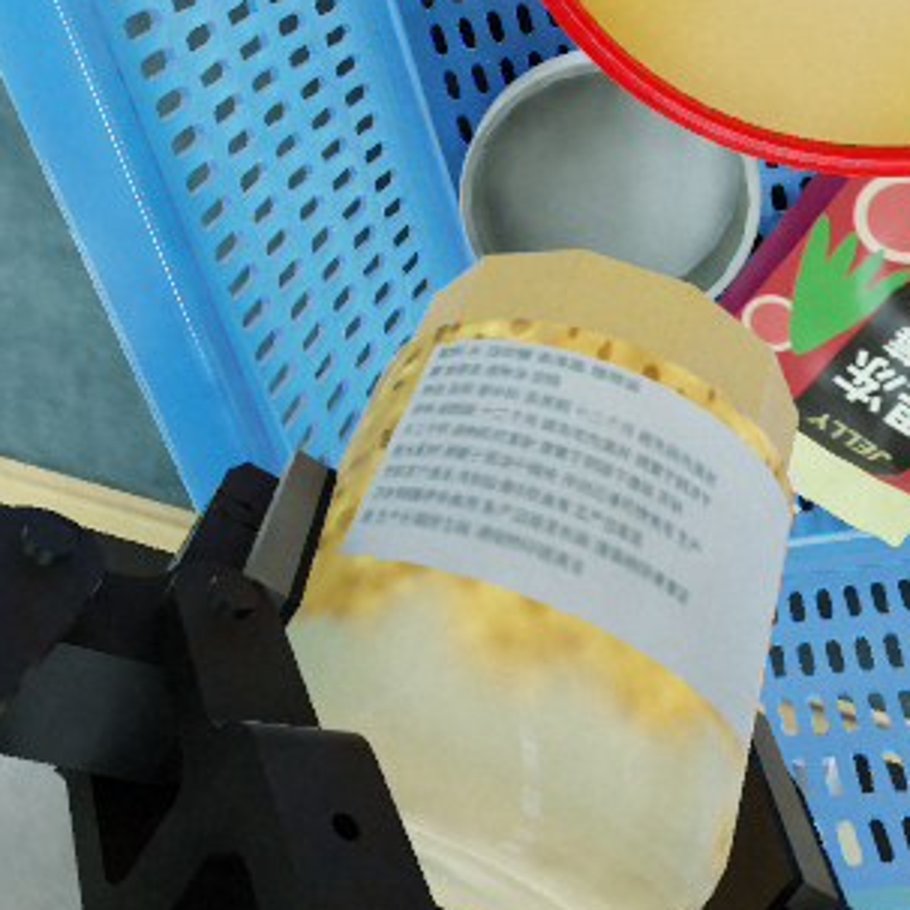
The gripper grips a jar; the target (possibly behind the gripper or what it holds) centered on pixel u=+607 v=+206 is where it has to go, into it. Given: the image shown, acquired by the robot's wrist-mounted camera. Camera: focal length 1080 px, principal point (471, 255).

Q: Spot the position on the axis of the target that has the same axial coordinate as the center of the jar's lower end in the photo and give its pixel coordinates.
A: (600, 382)
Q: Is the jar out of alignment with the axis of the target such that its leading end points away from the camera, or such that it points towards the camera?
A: towards
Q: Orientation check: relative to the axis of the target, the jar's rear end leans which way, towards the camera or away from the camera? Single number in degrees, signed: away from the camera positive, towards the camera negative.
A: +23
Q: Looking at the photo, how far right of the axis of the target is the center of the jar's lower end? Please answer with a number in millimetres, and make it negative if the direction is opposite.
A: +0.3
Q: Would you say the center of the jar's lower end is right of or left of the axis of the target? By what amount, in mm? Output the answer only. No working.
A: 0.3 mm right
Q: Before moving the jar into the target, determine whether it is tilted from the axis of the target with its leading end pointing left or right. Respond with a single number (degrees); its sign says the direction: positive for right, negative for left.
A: +14
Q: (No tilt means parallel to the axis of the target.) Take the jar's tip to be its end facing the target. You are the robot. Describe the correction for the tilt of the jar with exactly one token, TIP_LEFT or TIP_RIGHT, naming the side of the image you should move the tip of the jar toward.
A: TIP_LEFT
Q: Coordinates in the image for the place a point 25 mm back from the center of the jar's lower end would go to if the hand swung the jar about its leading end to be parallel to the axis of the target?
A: (599, 470)
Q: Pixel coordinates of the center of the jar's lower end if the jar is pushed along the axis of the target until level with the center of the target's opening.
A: (608, 206)
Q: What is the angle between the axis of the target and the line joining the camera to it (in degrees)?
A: 22
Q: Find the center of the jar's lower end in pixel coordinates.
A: (602, 381)
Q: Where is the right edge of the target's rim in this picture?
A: (749, 210)
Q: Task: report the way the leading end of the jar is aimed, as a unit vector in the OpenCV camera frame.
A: [0.34, -0.71, 0.61]
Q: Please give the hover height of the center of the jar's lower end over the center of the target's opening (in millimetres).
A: 78.9
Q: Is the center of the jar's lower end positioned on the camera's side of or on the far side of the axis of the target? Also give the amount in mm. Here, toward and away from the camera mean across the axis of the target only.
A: 0.1 mm to the camera's side
